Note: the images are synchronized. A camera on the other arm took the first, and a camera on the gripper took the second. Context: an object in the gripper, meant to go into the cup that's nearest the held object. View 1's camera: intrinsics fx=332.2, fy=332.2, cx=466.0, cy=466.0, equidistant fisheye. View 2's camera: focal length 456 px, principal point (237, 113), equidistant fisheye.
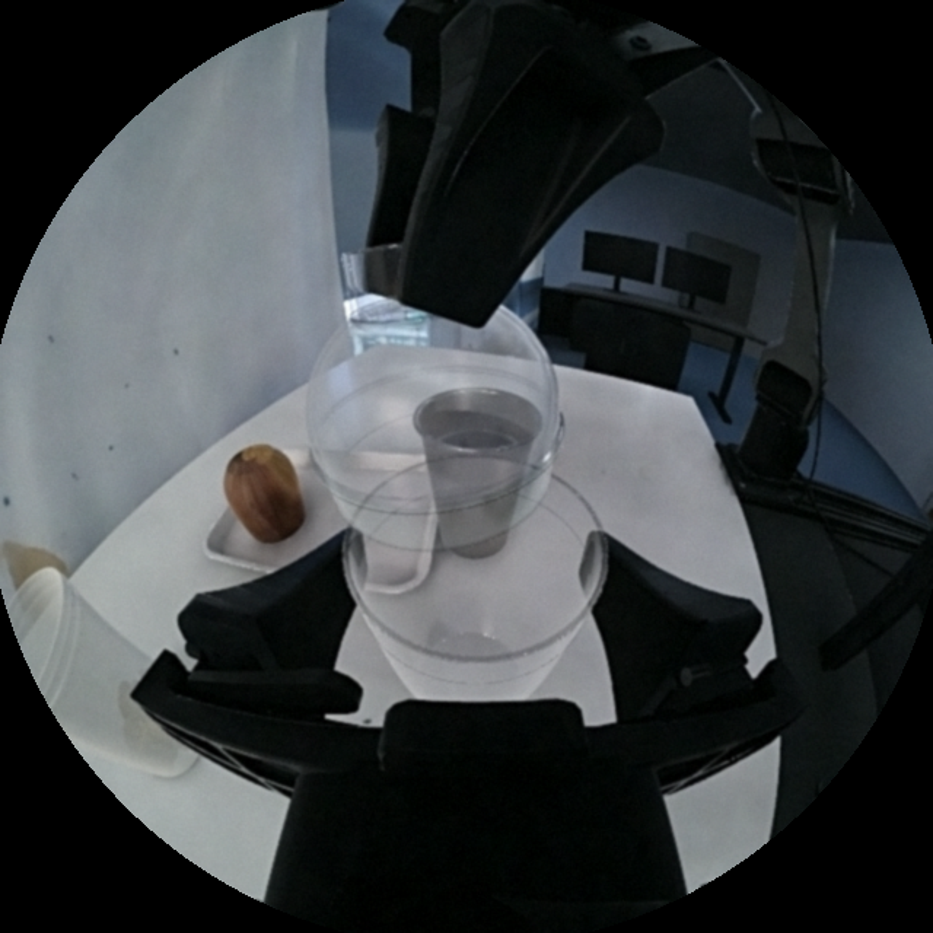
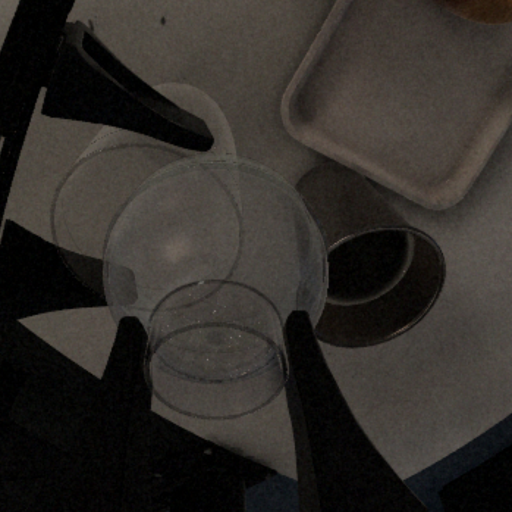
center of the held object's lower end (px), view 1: (440, 462)
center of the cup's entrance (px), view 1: (476, 532)
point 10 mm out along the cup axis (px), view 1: (477, 510)
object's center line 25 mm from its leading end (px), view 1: (432, 402)
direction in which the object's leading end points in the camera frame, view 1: [0.06, 0.78, 0.62]
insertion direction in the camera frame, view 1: [0.00, 0.79, 0.61]
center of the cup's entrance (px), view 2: (144, 236)
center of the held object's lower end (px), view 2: (216, 245)
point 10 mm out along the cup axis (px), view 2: (140, 249)
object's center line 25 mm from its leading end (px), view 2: (215, 278)
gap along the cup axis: 6.7 mm
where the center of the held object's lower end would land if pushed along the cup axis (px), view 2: (216, 237)
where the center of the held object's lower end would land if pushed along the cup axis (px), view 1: (440, 476)
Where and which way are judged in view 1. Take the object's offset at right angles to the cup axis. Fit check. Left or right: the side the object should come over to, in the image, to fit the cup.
Right
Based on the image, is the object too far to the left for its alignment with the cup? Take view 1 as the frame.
Yes
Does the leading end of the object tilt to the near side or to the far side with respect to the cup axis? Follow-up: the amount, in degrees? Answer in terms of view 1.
1° to the far side
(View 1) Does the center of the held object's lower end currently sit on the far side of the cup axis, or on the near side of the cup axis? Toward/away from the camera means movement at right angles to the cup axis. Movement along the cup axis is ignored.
far side
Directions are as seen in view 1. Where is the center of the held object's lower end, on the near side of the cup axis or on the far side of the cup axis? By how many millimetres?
28.6 mm to the far side
